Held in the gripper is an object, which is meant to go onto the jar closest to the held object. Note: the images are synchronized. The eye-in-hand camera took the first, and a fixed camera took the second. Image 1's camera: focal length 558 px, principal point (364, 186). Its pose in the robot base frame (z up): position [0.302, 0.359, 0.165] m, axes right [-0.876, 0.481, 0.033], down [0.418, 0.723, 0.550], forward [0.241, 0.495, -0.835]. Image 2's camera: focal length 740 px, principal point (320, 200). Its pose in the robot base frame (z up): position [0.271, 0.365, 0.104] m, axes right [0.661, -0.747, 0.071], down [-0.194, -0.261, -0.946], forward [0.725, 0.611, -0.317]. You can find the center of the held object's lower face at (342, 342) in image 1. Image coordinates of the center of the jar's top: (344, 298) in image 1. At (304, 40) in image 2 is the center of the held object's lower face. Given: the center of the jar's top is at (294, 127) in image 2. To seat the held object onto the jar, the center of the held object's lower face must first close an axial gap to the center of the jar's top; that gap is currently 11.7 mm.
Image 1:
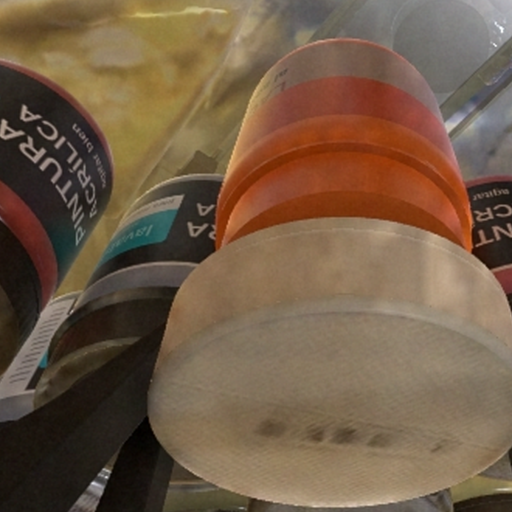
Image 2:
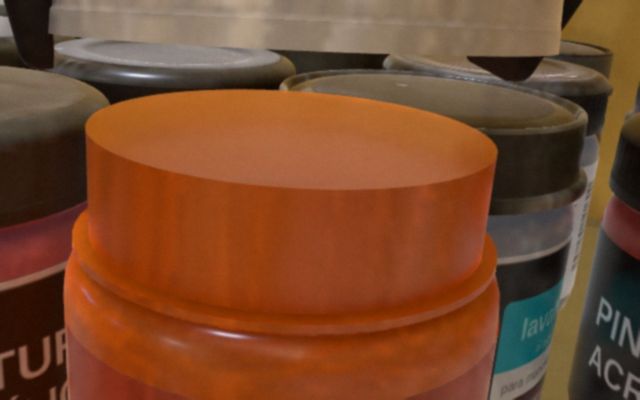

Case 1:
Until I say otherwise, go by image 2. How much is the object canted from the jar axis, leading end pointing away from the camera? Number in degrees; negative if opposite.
-5
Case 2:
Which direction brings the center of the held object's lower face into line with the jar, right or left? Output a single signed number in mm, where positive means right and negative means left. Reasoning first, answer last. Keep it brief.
Leading end at (304, 40), jar at (294, 127)
Gap along the axis ≈ 11.7 mm
Pushed straight on, it lands at (298, 127)
Its miss has a component of 4.1 px right
Scale that way ≈ 7.32 px/mm
Offset = 4.1 / 7.32 = 0.6 mm
Final answer: -0.6
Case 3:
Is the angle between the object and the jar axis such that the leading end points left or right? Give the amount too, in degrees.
right, 2°
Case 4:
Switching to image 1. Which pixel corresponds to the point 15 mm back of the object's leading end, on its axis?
(342, 416)
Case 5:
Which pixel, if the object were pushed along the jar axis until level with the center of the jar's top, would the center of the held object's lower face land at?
(342, 298)
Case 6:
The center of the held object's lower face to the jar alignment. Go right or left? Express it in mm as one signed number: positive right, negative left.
0.6
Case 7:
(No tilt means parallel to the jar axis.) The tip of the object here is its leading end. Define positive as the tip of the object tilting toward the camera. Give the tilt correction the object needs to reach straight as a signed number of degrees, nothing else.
-5
